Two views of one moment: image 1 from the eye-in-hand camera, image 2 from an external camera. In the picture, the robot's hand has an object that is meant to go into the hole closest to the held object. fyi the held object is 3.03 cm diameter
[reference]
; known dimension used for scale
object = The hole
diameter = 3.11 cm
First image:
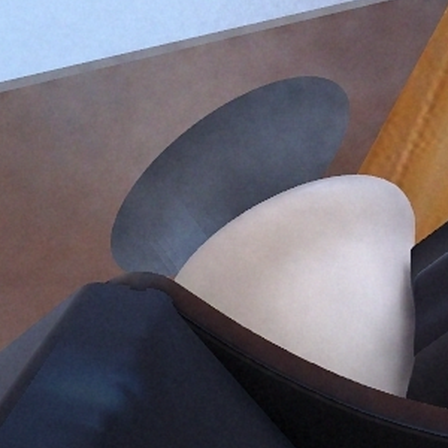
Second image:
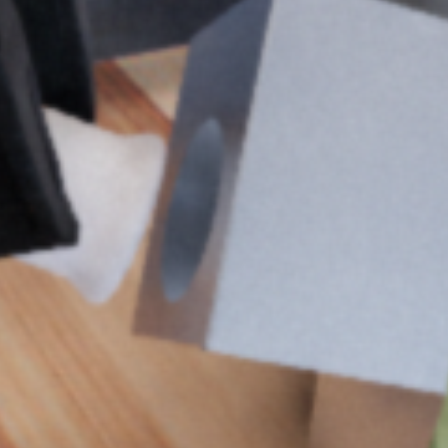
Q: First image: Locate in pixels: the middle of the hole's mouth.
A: (234, 182)
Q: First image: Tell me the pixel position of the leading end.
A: (285, 259)
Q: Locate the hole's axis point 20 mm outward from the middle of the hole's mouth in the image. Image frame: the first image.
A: (341, 321)
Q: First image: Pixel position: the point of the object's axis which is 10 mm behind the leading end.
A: (326, 332)
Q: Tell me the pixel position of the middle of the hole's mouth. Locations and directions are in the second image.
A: (190, 209)
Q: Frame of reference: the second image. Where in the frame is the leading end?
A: (131, 221)
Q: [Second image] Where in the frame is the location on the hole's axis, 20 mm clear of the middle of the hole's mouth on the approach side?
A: (74, 183)
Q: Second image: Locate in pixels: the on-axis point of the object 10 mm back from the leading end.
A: (77, 200)
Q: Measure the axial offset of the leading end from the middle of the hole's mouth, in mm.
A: 8 mm
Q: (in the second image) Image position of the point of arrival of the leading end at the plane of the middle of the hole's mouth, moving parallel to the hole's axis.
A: (177, 232)
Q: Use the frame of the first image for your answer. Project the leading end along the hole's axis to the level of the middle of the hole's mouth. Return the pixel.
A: (245, 207)
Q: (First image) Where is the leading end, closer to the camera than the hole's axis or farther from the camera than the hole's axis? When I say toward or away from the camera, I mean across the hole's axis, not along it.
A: farther
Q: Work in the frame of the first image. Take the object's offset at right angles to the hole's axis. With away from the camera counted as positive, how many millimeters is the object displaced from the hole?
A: 7 mm
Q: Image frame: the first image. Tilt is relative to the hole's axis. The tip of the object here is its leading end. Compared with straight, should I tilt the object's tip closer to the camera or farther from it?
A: Closer to the camera.
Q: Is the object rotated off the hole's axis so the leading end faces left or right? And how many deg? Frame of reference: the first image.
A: right, 7 deg
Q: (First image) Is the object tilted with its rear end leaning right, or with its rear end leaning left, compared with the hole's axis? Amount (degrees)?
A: left, 7 deg
